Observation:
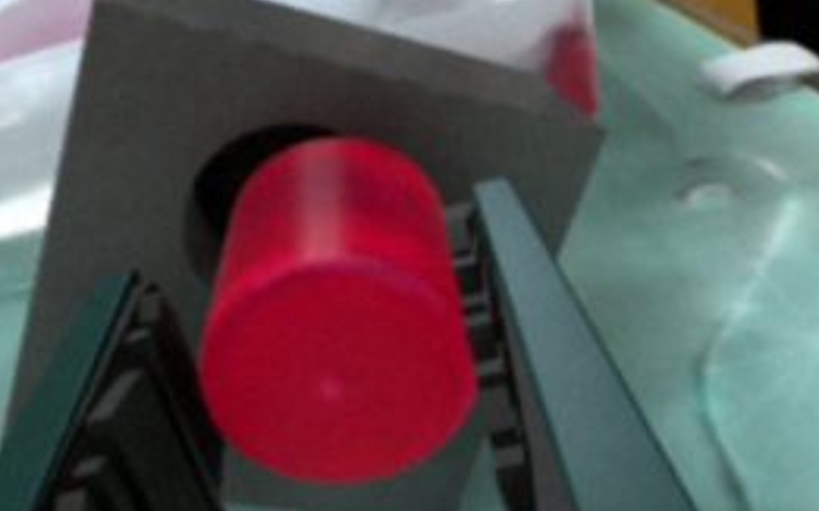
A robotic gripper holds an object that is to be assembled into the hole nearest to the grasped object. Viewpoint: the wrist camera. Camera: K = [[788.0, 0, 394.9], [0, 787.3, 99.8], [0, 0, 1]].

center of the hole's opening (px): [290, 224]
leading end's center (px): [337, 232]
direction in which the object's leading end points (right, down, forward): [-0.07, -0.39, 0.92]
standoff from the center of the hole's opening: 8.1 mm
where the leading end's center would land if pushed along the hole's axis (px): [333, 206]
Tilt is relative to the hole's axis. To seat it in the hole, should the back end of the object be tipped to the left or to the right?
right
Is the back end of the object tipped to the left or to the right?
left
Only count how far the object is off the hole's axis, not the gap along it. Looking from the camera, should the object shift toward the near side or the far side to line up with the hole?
Far side
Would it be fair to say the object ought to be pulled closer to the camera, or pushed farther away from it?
pushed
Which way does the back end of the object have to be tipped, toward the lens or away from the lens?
Toward the lens
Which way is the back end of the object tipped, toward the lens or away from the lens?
Away from the lens
